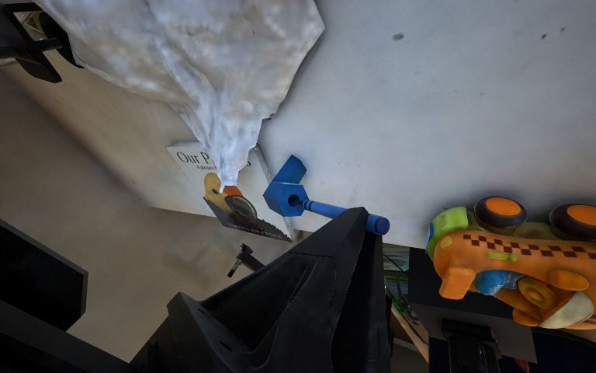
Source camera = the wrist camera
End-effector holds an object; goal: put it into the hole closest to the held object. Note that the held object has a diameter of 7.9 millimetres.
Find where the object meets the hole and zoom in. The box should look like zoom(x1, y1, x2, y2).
zoom(240, 160, 340, 260)
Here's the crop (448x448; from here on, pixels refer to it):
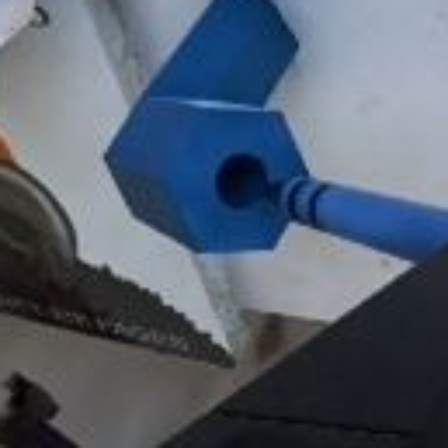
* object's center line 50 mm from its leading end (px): (427, 235)
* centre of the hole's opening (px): (241, 181)
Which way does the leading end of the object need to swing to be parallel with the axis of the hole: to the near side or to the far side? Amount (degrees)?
near side, 3°
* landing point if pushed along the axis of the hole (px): (269, 190)
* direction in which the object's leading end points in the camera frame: [-0.39, -0.04, 0.92]
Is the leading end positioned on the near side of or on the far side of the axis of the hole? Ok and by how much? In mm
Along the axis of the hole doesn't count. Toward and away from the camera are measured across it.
far side, 5.8 mm
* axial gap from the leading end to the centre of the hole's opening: 0.8 mm
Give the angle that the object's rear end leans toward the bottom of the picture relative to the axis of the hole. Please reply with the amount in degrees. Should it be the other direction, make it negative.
-1
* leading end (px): (271, 191)
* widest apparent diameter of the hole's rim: 57 px
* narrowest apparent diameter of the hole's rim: 51 px
